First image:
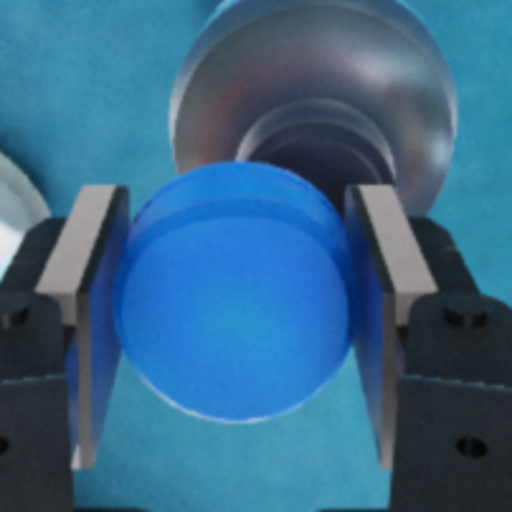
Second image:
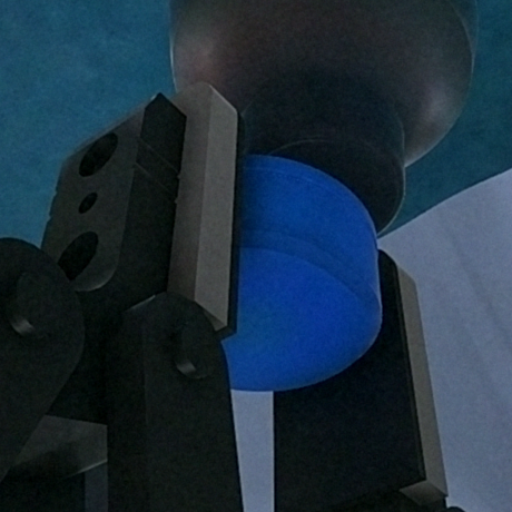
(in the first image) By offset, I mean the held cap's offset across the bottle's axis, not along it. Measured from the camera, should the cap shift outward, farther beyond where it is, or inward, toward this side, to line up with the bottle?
Inward
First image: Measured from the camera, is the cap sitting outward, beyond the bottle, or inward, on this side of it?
Outward
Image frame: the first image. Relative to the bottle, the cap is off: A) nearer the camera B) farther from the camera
B
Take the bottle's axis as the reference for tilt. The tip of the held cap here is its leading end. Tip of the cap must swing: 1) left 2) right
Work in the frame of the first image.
2
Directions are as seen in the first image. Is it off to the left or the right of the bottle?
left
